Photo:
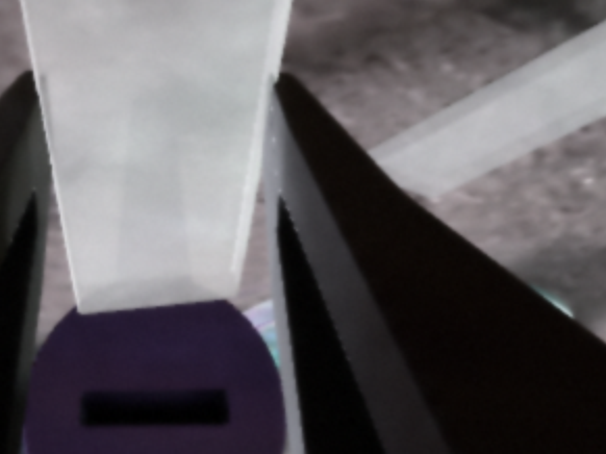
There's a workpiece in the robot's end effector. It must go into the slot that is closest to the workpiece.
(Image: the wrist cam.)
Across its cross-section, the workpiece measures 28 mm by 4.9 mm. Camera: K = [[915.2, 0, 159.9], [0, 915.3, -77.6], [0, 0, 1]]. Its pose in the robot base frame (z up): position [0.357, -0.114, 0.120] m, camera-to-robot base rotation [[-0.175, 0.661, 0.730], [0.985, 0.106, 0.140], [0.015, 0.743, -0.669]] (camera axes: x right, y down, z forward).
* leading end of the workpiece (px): [157, 292]
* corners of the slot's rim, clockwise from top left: [80, 391], [227, 389], [229, 423], [79, 426]
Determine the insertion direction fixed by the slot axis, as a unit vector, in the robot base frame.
[0.99, 0.17, 0.00]
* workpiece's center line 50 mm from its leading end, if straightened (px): [159, 156]
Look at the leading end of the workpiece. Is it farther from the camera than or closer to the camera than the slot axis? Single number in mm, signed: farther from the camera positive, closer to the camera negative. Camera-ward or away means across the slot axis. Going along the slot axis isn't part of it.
9.8
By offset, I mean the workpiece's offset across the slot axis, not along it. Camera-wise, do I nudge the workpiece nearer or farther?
nearer
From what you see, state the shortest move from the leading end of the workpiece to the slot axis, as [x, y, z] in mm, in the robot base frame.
[0.1, -0.5, 9.8]
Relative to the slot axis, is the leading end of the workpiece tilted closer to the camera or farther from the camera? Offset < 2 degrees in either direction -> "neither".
neither
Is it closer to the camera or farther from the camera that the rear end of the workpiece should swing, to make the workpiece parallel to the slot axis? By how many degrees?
0 degrees
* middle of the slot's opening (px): [154, 407]
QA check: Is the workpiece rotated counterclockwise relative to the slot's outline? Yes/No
Yes
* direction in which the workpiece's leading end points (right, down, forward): [0.00, 0.66, 0.75]
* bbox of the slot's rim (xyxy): [79, 389, 229, 426]
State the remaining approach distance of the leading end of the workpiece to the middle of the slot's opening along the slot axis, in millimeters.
Unclear from nearly end-on: probably 16 to 37 mm. A look from the side would settle it.
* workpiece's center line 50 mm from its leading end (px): [157, 158]
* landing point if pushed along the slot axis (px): [156, 354]
